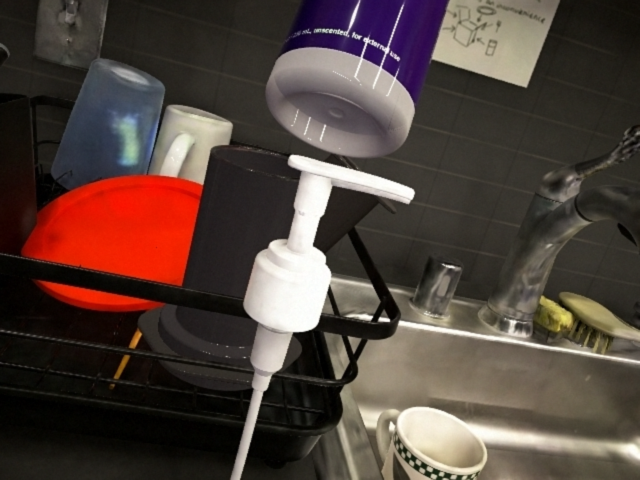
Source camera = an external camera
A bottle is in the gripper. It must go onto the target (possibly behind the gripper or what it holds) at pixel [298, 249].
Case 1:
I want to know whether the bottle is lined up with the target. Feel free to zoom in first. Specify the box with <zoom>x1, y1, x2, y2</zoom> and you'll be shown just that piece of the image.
<zoom>70, 0, 430, 360</zoom>
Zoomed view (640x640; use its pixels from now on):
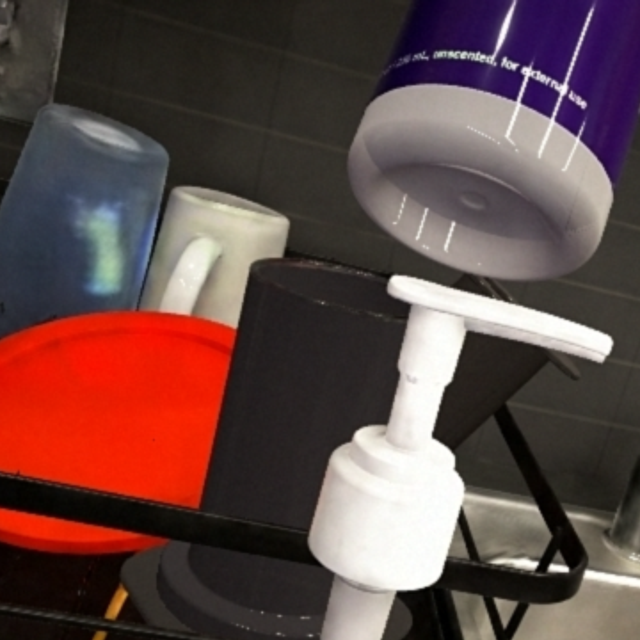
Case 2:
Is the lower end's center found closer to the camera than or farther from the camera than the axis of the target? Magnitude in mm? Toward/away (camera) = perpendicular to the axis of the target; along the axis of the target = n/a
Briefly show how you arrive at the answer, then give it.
Lower end at (465, 225), target at (406, 443)
Gap along the axis ≈ 42.6 mm
Pushed straight on, it lands at (405, 442)
Its miss has a component of 1.0 px farther from the camera
Scale that way ≈ 1.77 px/mm
Offset = 1.0 / 1.77 = 0.6 mm
Answer: 0.6 mm farther
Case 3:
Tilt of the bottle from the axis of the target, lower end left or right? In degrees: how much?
4° left
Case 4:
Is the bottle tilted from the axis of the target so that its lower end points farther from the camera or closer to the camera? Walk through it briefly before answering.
If it were straight, the bottle would be seen about 83° from end-on
It's seen about 116° from end-on
Its upper end leans 116 - 83 = 33° farther from the camera, so its lower end points closer to the camera
Answer: closer
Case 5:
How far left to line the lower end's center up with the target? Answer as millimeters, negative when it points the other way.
-0.2
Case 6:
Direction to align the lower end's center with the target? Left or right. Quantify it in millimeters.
0.2 mm right
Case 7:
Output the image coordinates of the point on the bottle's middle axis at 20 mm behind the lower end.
(498, 131)
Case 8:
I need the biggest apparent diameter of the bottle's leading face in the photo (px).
251
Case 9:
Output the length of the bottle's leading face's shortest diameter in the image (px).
113
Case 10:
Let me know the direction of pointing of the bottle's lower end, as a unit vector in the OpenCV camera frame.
[-0.31, 0.91, -0.26]
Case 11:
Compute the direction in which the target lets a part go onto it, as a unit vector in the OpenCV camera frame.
[-0.26, 0.91, 0.31]
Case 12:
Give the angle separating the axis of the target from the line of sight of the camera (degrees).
70
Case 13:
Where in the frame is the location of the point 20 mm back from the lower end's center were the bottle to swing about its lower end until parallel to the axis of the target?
(496, 111)
